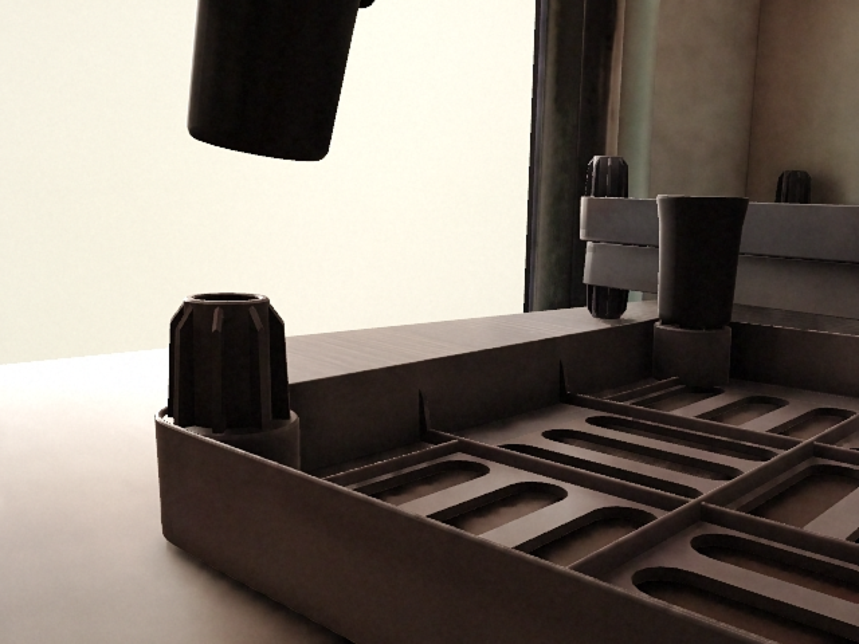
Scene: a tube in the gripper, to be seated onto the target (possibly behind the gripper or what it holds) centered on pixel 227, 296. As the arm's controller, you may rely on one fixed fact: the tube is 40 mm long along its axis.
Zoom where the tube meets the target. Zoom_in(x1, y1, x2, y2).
zoom_in(80, 0, 510, 430)
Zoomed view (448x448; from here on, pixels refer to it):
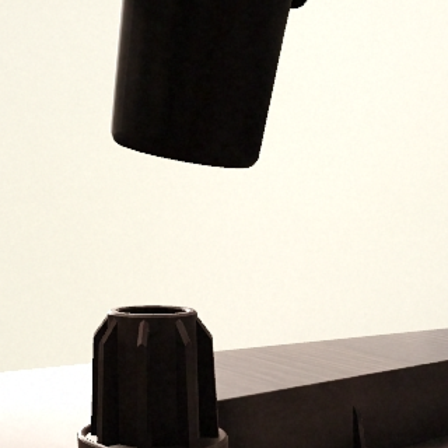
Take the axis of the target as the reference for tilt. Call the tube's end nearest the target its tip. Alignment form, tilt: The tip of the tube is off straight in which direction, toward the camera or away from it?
The tip is off straight by 9.5° away from the camera.
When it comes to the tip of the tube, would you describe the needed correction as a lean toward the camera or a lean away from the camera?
Toward
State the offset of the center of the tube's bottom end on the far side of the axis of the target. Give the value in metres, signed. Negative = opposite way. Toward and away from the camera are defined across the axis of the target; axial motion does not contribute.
-0.006
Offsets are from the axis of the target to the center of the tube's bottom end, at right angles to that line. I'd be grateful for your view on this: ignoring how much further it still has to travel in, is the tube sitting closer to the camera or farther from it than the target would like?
closer
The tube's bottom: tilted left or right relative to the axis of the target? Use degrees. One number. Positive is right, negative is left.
-8.4
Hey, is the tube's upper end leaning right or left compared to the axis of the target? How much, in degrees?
right, 8.4°
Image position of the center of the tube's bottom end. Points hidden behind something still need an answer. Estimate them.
(184, 153)
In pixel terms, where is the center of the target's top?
(153, 309)
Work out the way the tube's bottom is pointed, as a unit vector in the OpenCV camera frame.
[-0.20, 0.94, 0.27]
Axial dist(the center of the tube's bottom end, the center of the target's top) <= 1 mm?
no
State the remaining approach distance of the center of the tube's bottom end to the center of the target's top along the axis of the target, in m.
0.025 m
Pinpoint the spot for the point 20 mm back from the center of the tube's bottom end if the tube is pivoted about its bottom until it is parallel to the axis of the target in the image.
(183, 18)
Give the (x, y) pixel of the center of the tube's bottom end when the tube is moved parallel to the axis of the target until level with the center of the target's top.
(185, 314)
